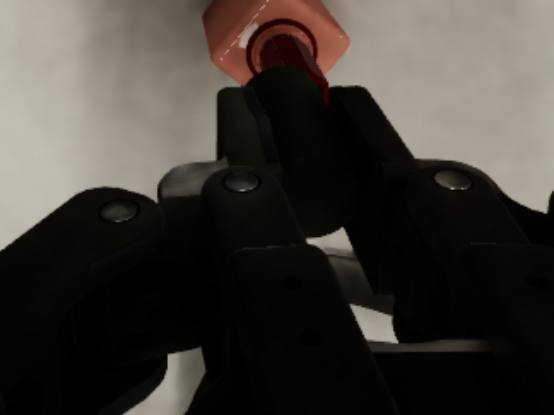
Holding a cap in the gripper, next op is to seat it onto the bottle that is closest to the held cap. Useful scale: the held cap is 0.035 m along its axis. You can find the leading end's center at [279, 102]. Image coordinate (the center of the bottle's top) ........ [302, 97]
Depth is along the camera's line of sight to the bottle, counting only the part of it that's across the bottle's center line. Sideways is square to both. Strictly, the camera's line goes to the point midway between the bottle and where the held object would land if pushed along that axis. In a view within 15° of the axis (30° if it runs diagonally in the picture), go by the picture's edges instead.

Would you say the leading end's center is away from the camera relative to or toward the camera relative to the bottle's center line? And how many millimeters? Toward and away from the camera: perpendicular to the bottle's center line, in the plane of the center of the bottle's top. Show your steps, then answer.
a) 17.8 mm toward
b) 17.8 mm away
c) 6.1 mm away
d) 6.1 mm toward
Leading end at [279, 102], bottle at [302, 97]
Gap along the axis ≈ 12.4 mm
Pushed straight on, it lands at [271, 82]
Its miss has a component of 26.1 px toward the camera
Scale that way ≈ 4.29 px/mm
Offset = 26.1 / 4.29 = 6.1 mm
Final answer: d
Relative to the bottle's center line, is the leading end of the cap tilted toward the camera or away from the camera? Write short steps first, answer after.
If it were straight, the cap would be seen about 22° from end-on
It's seen about 29° from end-on
Its rear end leans 29 - 22 = 7° away from the camera, so its leading end points toward the camera
Final answer: Toward
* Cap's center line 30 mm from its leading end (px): [306, 183]
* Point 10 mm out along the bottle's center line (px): [310, 114]
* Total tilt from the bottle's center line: 7 deg
